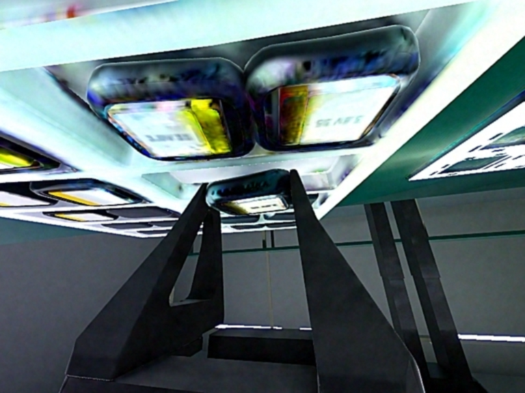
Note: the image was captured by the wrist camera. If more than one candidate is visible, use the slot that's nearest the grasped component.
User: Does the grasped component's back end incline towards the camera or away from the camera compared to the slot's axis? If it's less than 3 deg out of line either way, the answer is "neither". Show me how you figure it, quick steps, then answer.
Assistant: Leading end at (252, 185)
10 mm back along its center line: (253, 201)
If it were straight, that would be at (253, 201)
The difference has a component of 0.1 px towards the camera
At about 0.49 px/mm, that's 0.1 / 0.49 = 0.2 mm
Its back end leans asin(0.2 / 10) = 1° that way, so its leading end points away from the camera
Answer: neither
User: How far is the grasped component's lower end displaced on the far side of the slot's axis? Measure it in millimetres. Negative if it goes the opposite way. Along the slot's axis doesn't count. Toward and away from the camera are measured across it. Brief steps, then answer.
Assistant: Leading end at (252, 185), slot at (251, 183)
Gap along the axis ≈ 3.3 mm
Pushed straight in, it lands at (252, 180)
Its miss has a component of 2.3 px towards the camera
Scale that way ≈ 0.63 px/mm
Offset = 2.3 / 0.63 = 3.7 mm
Answer: -3.7
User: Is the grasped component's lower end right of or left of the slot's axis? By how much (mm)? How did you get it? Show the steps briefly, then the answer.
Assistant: Leading end at (252, 185), slot at (251, 183)
Gap along the axis ≈ 3.3 mm
Pushed straight in, it lands at (252, 180)
Its miss has a component of 0.7 px right
Scale that way ≈ 1.62 px/mm
Offset = 0.7 / 1.62 = 0.4 mm
Answer: 0.4 mm right
